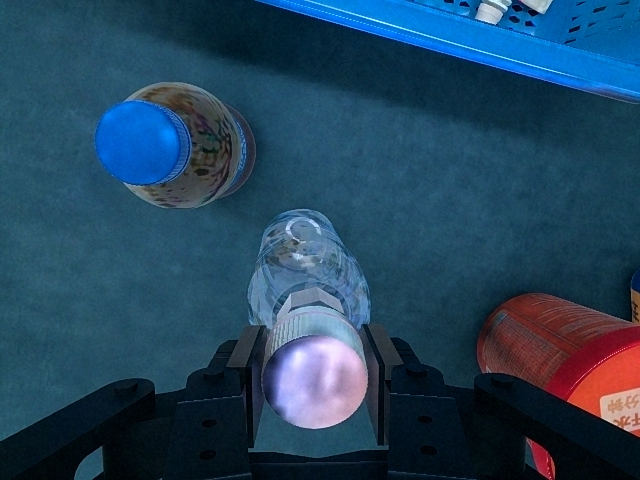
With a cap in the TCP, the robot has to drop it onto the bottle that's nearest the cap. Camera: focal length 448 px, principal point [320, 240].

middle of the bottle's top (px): [313, 336]
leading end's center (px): [314, 350]
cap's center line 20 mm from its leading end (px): [314, 383]
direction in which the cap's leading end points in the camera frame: [-0.02, -0.24, 0.97]
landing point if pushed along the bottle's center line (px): [312, 338]
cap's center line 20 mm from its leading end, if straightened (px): [318, 380]
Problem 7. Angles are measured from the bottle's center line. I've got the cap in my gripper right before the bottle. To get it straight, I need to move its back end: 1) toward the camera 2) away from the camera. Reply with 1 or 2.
1
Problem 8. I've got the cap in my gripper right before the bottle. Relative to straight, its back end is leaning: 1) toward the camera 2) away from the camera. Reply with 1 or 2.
2
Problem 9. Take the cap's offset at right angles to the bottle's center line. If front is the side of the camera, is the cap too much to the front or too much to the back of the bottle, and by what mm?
Too much to the back, 0.8 mm.
